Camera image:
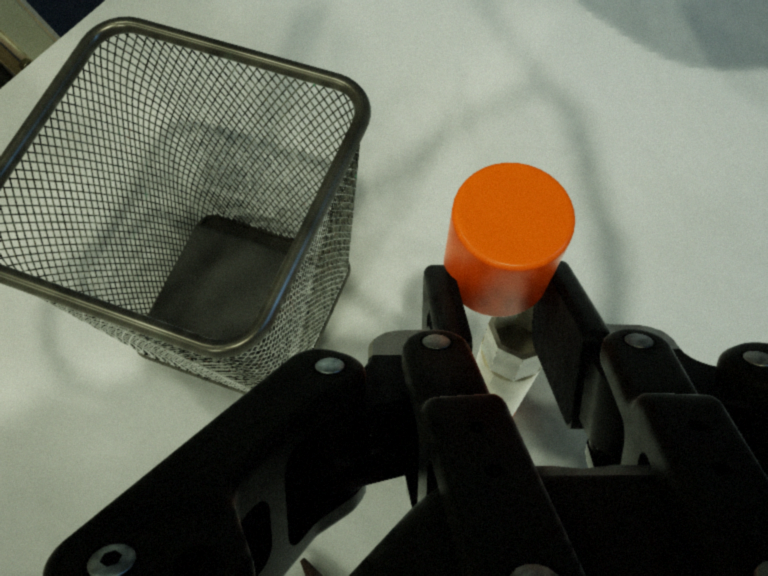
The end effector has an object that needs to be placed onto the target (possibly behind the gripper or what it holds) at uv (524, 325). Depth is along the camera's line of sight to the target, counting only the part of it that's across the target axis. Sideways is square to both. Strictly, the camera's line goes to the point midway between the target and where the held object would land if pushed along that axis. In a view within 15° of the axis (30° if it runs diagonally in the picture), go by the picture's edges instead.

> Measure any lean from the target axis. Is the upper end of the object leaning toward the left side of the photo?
No
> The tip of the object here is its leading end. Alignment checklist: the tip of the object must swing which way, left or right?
right
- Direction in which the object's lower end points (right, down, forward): [0.01, 0.39, 0.92]
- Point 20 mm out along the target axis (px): [535, 298]
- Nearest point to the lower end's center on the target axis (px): [545, 272]
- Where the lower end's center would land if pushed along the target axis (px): [482, 323]
